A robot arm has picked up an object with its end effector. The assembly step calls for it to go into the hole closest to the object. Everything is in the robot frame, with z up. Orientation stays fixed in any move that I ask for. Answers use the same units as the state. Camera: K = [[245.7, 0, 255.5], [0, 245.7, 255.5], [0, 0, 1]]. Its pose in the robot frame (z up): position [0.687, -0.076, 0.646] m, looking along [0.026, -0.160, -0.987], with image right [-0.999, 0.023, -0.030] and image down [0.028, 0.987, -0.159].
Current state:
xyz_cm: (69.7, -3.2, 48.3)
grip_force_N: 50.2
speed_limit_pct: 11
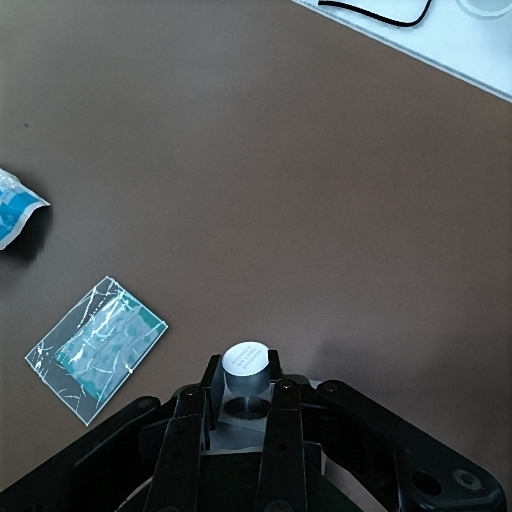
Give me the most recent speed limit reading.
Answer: 11%
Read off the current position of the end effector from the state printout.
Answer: (69.7, -3.2, 48.3)
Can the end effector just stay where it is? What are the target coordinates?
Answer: (69.7, -3.2, 48.3)
